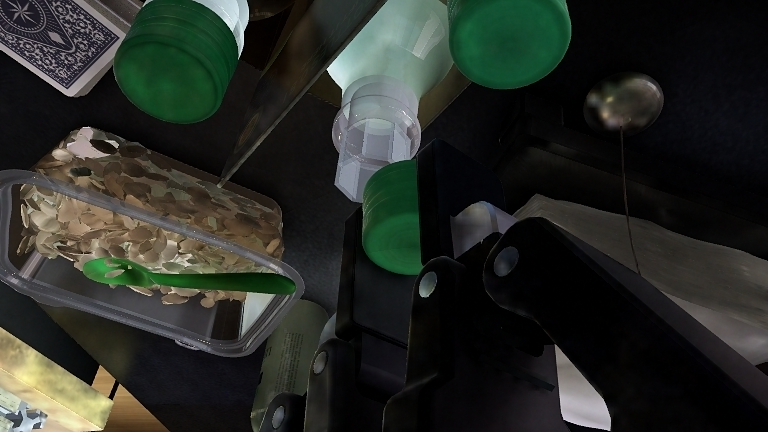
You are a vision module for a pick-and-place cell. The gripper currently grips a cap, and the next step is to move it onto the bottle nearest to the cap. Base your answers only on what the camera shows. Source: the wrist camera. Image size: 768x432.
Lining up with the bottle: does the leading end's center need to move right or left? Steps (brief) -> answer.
Leading end at (412, 192), bottle at (371, 180)
Gap along the axis ≈ 5.8 mm
Pushed straight on, it lands at (413, 176)
Its miss has a component of 41.8 px right
Scale that way ≈ 3.78 px/mm
Offset = 41.8 / 3.78 = 11.1 mm
So: left
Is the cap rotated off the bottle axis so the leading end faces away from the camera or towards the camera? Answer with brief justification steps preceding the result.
If it were straight, the cap would be seen about 47° from end-on
It's seen about 45° from end-on
Its back end leans 47 - 45 = 2° towards the camera, so its leading end points away from the camera
So: away
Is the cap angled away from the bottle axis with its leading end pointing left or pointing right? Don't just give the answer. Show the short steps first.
Leading end at (412, 192)
10 mm back along its center line: (413, 220)
If it were straight, that would be at (411, 221)
The difference has a component of 2.2 px right
At about 4.08 px/mm, that's 2.2 / 4.08 = 0.5 mm
Its back end leans asin(0.5 / 10) = 3° that way, so its leading end points left
So: left
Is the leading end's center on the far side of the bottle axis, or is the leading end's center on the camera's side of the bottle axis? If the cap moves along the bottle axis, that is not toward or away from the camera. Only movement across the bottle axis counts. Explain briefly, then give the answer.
Leading end at (412, 192), bottle at (371, 180)
Gap along the axis ≈ 5.8 mm
Pushed straight on, it lands at (413, 176)
Its miss has a component of 7.7 px towards the camera
Scale that way ≈ 2.65 px/mm
Offset = 7.7 / 2.65 = 2.9 mm
So: camera's side
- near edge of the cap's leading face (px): (417, 155)
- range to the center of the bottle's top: 16.4 cm
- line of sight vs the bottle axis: 46°
